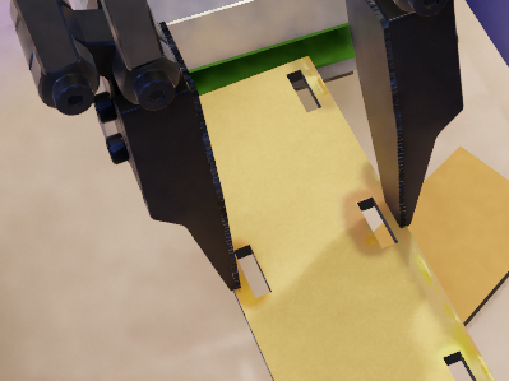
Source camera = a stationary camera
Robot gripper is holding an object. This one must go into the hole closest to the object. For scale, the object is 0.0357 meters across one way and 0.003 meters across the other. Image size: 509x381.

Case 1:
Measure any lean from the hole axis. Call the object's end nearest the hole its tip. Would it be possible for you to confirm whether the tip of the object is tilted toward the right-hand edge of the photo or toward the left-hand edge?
It is tilted toward the left-hand edge.
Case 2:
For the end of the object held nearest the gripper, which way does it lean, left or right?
right
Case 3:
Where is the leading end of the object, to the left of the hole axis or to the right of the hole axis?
left
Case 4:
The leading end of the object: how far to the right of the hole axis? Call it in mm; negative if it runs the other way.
-8.9
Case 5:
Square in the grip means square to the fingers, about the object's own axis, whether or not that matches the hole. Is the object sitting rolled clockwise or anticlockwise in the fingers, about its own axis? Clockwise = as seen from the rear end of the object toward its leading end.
anticlockwise
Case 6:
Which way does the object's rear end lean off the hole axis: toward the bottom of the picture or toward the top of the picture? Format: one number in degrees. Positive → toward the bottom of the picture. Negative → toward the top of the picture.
14
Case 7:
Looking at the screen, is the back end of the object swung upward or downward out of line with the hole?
downward
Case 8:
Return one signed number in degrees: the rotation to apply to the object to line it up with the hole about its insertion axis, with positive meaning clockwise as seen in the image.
4
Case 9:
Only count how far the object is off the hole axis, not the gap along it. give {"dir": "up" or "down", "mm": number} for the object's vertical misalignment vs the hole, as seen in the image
{"dir": "down", "mm": 3.0}
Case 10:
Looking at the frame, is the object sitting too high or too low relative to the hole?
Too low
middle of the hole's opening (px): (268, 64)
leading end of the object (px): (233, 88)
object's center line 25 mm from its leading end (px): (271, 163)
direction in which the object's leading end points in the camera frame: [-0.34, -0.61, 0.72]
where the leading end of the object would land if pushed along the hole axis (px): (229, 82)
